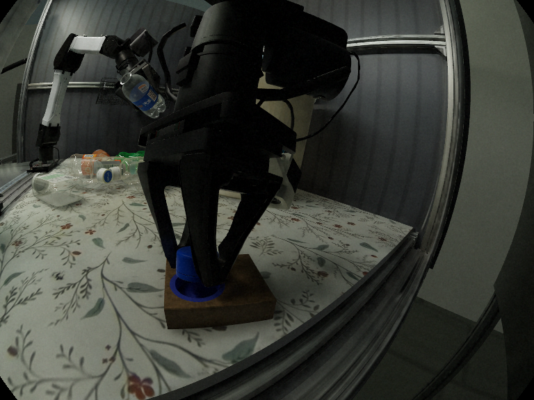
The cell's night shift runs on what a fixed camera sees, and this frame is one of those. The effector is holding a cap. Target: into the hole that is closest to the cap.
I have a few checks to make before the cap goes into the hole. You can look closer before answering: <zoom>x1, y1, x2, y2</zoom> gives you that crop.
<zoom>140, 230, 240, 330</zoom>
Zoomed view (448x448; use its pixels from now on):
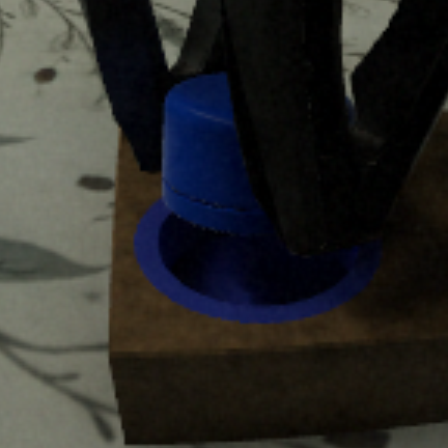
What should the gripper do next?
Swing the cap's top 14° to the near side, pivoting on its leading end. Move the cap 2 mm to the near side. Then slide it straight in.
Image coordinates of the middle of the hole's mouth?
x=257, y=240
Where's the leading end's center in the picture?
x=258, y=199
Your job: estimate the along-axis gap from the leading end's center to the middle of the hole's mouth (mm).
6 mm
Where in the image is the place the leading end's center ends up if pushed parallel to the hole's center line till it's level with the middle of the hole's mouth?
x=259, y=232
